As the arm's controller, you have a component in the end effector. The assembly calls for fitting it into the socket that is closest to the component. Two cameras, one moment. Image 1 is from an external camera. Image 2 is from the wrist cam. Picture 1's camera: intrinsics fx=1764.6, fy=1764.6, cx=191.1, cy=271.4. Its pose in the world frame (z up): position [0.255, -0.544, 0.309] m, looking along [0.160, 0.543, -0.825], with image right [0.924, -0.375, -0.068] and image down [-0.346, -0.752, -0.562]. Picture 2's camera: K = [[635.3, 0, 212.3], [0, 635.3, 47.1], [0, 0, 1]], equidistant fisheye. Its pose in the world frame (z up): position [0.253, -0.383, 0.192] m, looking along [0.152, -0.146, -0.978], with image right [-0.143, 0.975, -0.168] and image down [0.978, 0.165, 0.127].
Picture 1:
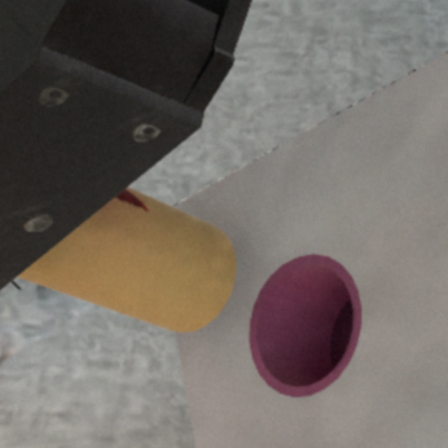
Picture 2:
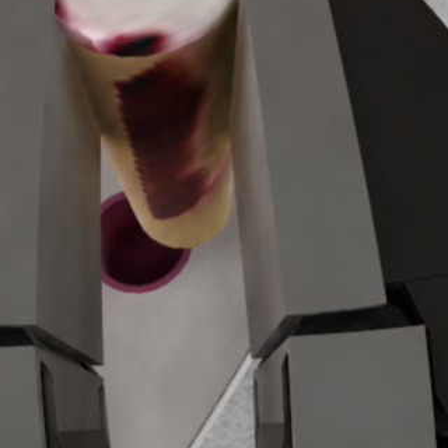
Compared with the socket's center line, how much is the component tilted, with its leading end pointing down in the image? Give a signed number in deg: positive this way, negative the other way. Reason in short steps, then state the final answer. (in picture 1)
Leading end at [193, 278]
20 mm back along its center line: [103, 243]
If it were straight, that would be at [97, 254]
The difference has a component of 11.8 px up in the image
At about 7.0 px/mm, that's 11.8 / 7.0 = 1.7 mm
Its rear end leans asin(1.7 / 20) = 5° that way, so its leading end points down in the image
Answer: 5
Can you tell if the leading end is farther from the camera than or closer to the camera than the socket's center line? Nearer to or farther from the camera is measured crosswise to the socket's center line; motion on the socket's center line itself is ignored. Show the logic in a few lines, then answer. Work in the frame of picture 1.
Picture 1: leading end at [193, 278], socket at [304, 325]
Picture 2: leading end at [182, 202], socket at [137, 239]
Let g be the gap along the axis, d the offset away from picture 1's camera, and s the offset downward in picture 1
s ≈ -3.0 mm
In picture 1 it looks 17.9 mm out along the axis: 0.65 g + 0.76 d + 0.01 s = 17.9
In picture 2 it looks 10.0 mm across the axis (right is positive): 1.0 d - 0.06 s = 10.0
Solving: g = 16.1 mm, d = 9.8 mm
Answer: farther
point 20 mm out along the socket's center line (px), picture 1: [216, 304]
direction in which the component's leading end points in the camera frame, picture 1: [0.64, 0.25, 0.72]
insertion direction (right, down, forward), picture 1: [0.68, 0.17, 0.71]
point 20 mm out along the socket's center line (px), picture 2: [122, 203]
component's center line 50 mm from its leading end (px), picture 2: [159, 67]
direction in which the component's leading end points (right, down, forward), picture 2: [0.01, 0.51, 0.86]
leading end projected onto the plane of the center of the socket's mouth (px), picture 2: [188, 231]
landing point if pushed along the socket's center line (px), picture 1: [262, 295]
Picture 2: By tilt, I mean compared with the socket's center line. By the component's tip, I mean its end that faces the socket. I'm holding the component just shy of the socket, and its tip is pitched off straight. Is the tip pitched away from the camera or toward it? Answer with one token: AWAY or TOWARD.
AWAY
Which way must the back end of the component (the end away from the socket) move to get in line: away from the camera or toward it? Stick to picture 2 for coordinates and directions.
Away from the camera
